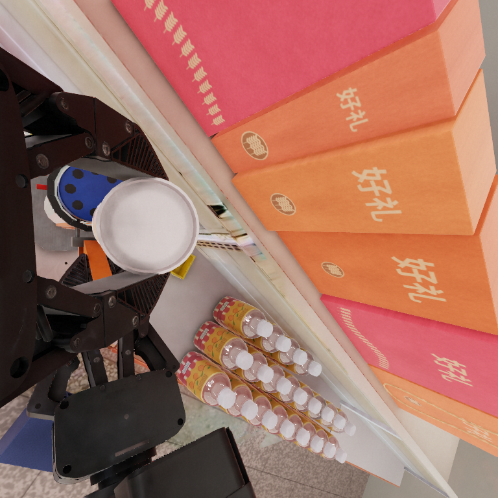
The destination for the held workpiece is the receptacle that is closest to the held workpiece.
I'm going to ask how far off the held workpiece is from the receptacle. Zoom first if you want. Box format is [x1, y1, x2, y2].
[20, 90, 240, 310]
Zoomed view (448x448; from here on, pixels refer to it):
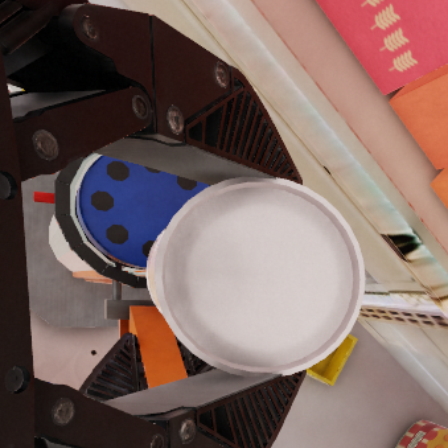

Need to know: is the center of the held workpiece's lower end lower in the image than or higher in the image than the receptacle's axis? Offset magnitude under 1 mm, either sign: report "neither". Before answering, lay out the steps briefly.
Leading end at (221, 275), receptacle at (154, 208)
Gap along the axis ≈ 31.0 mm
Pushed straight in, it lands at (205, 275)
Its miss has a component of 65.6 px down in the image
Scale that way ≈ 2.03 px/mm
Offset = 65.6 / 2.03 = 32.3 mm
Answer: Lower

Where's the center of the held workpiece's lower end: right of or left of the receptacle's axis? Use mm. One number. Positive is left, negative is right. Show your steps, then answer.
Leading end at (221, 275), receptacle at (154, 208)
Gap along the axis ≈ 31.0 mm
Pushed straight in, it lands at (205, 275)
Its miss has a component of 48.2 px right
Scale that way ≈ 2.22 px/mm
Offset = 48.2 / 2.22 = 21.7 mm
Answer: -21.7

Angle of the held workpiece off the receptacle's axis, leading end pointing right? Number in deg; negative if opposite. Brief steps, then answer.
Leading end at (221, 275)
50 mm back along its center line: (239, 276)
If it were straight, that would be at (254, 275)
The difference has a component of 15.6 px left
At about 2.61 px/mm, that's 15.6 / 2.61 = 6.0 mm
Its back end leans asin(6.0 / 50) = 7° that way, so its leading end points right
Answer: 7

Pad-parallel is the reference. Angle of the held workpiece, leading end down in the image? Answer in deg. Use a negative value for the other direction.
0

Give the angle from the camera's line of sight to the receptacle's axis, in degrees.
11°
